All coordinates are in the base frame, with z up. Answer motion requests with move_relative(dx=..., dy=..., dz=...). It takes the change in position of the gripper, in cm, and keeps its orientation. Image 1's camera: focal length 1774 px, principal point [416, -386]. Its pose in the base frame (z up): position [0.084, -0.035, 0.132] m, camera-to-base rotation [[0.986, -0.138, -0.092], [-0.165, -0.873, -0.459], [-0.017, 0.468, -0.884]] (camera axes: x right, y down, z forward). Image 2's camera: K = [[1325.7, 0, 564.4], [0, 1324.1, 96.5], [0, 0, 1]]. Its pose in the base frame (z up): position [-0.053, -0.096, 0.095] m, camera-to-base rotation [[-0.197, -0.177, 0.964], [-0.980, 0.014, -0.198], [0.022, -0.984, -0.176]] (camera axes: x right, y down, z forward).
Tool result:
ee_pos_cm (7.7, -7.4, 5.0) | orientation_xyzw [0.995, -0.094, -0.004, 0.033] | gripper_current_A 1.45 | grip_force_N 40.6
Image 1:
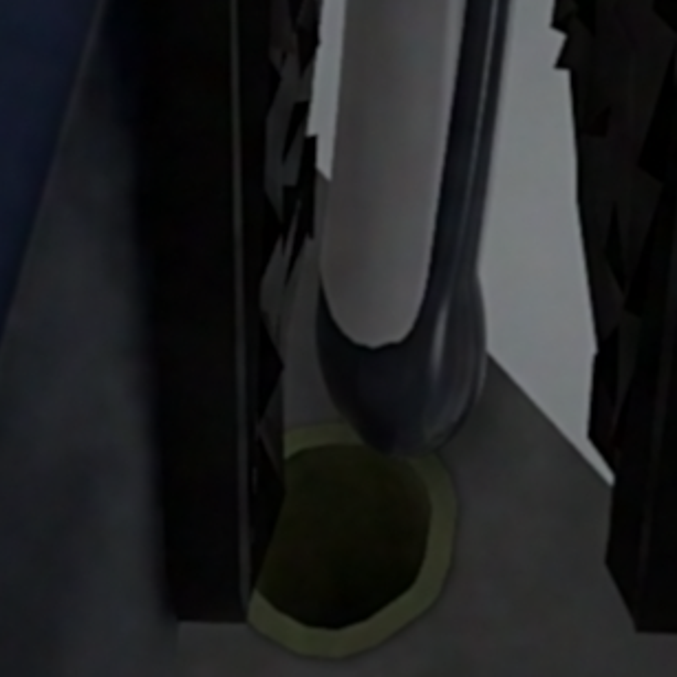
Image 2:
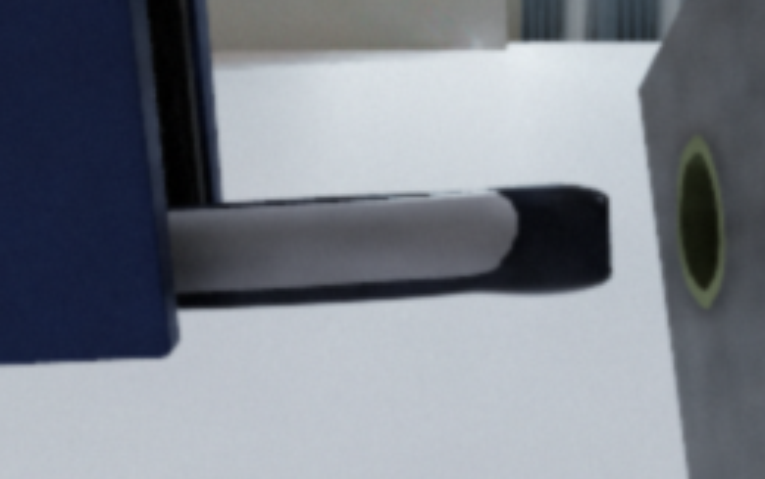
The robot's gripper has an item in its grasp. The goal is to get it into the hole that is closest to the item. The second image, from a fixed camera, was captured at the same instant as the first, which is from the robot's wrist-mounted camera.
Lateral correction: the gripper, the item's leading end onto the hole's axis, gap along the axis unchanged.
move_relative(dx=-0.5, dy=0.0, dz=0.3)
